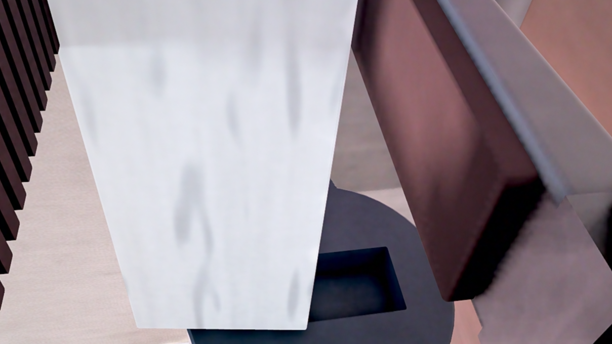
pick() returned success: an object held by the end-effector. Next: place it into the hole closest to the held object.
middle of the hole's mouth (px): [320, 285]
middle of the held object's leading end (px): [225, 295]
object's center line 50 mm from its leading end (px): [219, 167]
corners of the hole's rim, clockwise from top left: [237, 262], [386, 246], [407, 309], [244, 330]
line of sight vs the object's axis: 30.8°
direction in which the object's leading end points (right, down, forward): [-0.09, 0.69, 0.72]

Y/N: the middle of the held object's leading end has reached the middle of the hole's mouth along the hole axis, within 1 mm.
yes
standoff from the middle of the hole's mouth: 1 mm
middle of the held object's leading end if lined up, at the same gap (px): [320, 284]
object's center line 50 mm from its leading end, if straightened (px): [216, 167]
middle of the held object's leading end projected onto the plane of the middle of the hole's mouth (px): [225, 296]

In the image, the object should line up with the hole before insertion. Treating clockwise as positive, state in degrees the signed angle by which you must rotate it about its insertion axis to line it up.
-8.5°

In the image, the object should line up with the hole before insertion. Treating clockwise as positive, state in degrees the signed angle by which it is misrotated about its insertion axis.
+8.5°

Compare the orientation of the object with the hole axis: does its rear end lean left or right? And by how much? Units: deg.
right, 0.5°

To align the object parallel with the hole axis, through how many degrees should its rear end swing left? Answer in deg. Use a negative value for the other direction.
0.5

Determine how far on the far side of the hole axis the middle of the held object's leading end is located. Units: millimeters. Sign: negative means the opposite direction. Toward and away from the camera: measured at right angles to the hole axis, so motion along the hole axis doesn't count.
-4

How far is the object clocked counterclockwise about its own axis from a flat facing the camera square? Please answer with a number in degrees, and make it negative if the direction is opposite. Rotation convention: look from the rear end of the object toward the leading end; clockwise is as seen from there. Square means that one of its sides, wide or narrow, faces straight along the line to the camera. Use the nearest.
-6.9
